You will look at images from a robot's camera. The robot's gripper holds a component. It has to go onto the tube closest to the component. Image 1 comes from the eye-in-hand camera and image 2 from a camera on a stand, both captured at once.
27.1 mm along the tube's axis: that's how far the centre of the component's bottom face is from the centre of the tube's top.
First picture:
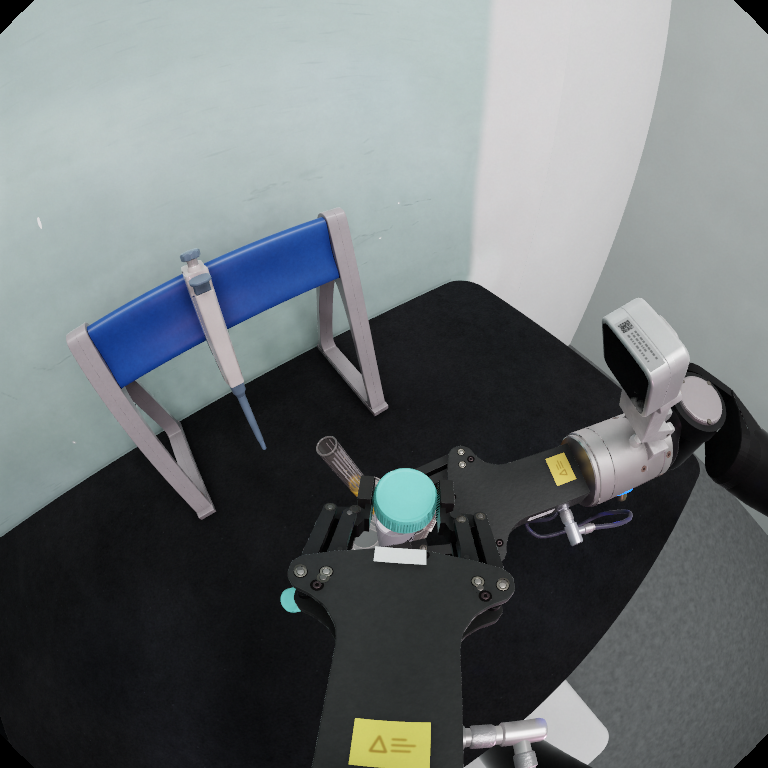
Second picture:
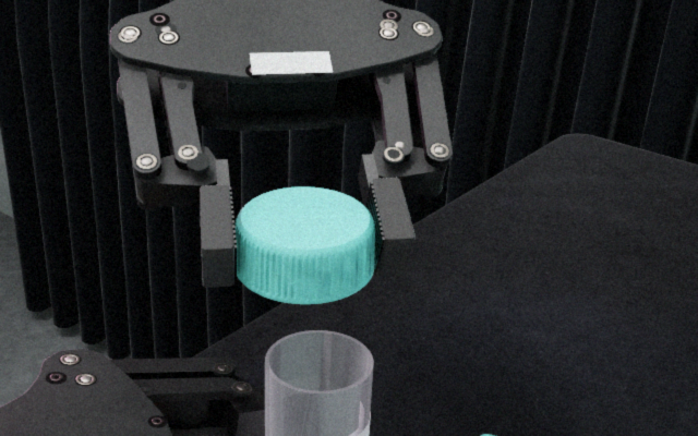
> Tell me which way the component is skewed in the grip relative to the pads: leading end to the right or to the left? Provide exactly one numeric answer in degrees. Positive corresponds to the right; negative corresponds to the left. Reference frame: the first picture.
1
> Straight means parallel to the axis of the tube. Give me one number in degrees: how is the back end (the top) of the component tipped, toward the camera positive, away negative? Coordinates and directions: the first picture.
-3°
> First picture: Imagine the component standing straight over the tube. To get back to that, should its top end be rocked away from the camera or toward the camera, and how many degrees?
Toward the camera, 3 degrees.
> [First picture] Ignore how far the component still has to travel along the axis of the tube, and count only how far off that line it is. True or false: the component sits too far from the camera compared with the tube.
False
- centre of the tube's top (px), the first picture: [396, 515]
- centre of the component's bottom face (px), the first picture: [404, 504]
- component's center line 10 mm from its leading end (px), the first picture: [405, 497]
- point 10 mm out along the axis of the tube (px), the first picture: [396, 510]
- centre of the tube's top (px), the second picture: [319, 359]
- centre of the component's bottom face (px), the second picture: [304, 265]
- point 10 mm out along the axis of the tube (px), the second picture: [320, 327]
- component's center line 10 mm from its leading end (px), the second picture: [305, 229]
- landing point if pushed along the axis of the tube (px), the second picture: [302, 356]
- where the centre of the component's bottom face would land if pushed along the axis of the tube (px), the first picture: [402, 518]
